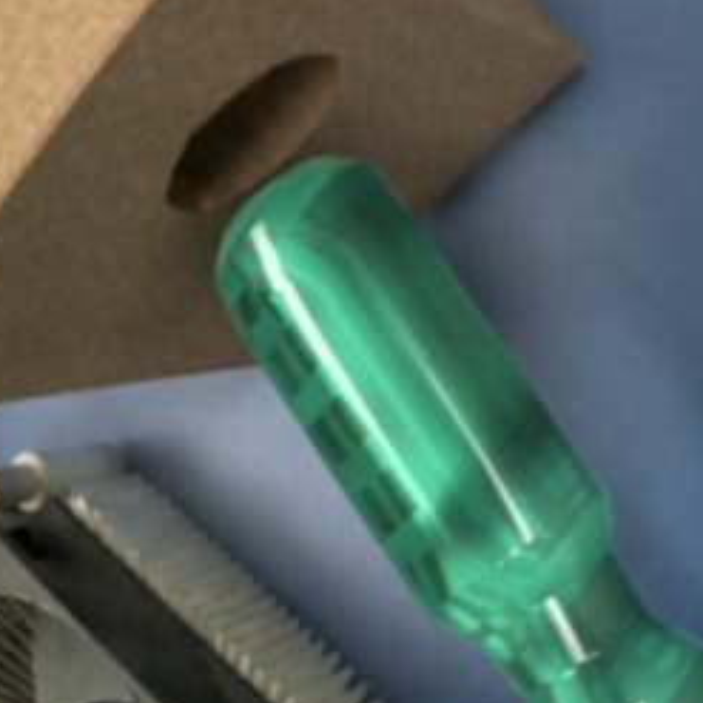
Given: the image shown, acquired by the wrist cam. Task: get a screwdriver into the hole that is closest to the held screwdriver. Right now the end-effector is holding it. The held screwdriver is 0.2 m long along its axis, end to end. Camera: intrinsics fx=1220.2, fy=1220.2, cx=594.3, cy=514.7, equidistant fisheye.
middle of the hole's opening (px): [253, 133]
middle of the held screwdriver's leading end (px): [276, 203]
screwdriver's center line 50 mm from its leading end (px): [519, 547]
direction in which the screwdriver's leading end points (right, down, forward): [-0.58, -0.81, 0.01]
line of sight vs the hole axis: 62 deg
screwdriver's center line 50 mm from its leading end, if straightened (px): [523, 542]
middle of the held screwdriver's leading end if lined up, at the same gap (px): [275, 163]
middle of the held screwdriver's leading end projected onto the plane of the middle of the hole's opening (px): [256, 175]
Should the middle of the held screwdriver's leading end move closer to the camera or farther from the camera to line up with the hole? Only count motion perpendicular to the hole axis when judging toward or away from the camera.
closer
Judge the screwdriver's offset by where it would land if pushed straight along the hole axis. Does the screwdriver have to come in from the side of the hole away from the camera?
Yes
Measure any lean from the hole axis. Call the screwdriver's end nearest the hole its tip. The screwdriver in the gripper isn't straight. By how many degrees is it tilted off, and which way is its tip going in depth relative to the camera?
4°, tip toward the camera
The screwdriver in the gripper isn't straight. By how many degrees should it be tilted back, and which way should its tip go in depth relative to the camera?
4°, tip away from the camera
